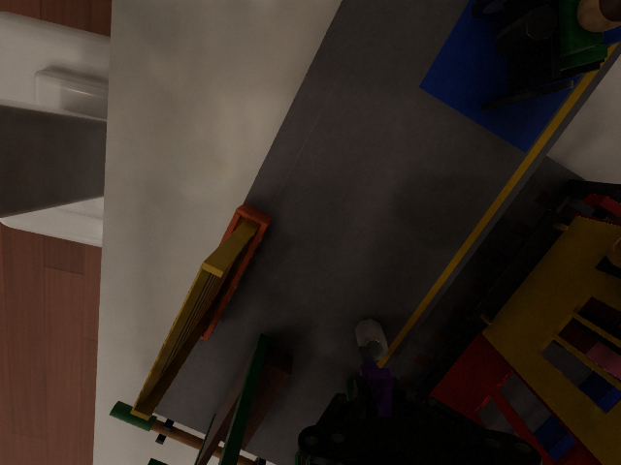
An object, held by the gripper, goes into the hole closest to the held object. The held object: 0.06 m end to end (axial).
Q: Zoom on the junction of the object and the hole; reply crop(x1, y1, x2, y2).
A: crop(320, 300, 420, 400)
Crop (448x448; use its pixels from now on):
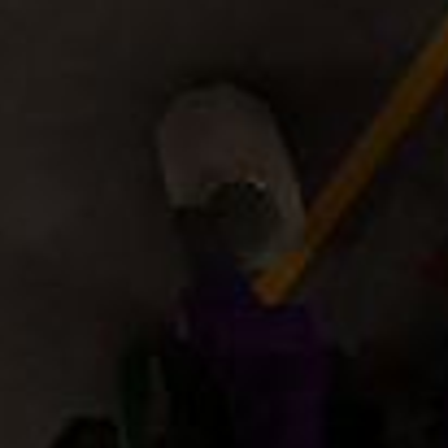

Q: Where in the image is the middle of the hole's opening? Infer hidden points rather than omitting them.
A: [240, 218]

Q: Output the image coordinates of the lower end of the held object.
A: [190, 221]

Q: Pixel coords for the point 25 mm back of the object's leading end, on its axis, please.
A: [219, 311]

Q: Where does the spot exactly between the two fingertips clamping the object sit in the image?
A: [243, 413]

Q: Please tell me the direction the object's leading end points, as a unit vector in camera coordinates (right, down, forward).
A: [0.01, -0.14, 0.99]

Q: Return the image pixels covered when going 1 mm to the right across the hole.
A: 5.8

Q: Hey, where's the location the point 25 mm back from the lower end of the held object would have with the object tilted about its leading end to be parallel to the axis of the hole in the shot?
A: [216, 329]

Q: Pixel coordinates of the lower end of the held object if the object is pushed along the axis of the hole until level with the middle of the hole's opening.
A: [183, 191]

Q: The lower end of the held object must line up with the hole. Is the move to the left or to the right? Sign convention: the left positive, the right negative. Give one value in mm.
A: -8.3

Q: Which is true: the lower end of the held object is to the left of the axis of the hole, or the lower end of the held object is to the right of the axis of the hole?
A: Left

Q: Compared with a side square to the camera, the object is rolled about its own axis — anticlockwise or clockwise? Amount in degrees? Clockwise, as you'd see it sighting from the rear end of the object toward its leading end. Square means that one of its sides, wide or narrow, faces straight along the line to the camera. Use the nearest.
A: 18° clockwise

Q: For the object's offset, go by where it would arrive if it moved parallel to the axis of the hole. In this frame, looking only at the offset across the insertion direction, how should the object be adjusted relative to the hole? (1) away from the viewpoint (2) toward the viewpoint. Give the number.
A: 1

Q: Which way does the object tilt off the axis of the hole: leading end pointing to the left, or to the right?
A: Left

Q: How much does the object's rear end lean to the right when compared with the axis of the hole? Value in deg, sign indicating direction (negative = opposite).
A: 3

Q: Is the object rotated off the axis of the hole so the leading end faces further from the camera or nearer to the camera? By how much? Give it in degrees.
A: 7° further

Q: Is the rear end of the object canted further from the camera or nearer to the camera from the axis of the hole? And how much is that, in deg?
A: 7° nearer

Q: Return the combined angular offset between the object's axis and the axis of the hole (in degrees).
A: 7
